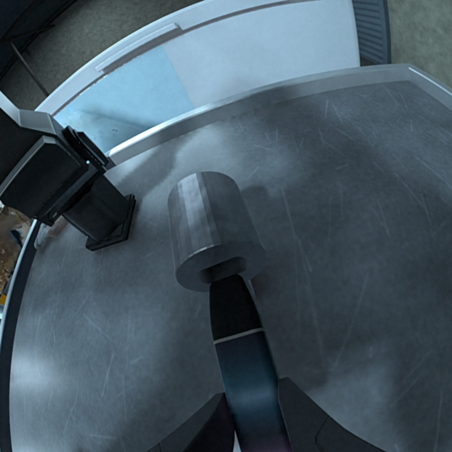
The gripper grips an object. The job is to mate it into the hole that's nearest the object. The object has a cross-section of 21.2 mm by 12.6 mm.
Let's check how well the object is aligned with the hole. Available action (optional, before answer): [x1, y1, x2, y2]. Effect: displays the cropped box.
[140, 180, 400, 440]
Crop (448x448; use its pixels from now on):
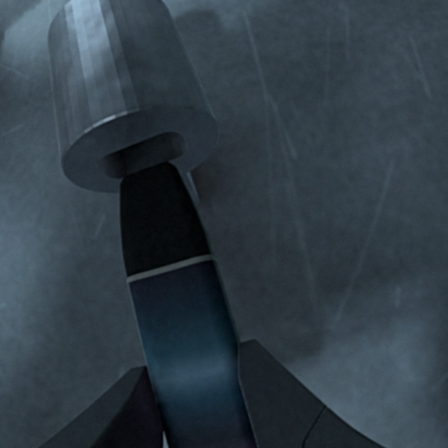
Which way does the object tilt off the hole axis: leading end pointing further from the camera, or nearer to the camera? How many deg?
2° nearer
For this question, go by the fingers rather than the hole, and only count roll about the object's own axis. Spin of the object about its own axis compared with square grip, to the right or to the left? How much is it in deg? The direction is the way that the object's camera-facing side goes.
1° left
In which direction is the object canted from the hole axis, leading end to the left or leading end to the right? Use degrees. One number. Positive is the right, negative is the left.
1
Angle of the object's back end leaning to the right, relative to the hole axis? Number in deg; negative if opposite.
-1
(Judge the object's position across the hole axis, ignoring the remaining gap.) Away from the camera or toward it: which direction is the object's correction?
Away from the camera.
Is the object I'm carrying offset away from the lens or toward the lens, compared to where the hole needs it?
It's offset toward the lens.
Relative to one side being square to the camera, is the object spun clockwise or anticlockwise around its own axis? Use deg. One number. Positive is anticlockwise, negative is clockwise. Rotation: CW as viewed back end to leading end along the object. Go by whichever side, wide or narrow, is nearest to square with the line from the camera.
14
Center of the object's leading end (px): (147, 171)
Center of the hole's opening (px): (142, 157)
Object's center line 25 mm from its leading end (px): (170, 262)
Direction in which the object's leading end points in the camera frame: [-0.22, -0.77, 0.60]
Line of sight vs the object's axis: 66°
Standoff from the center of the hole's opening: 7 mm
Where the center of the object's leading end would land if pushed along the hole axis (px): (141, 150)
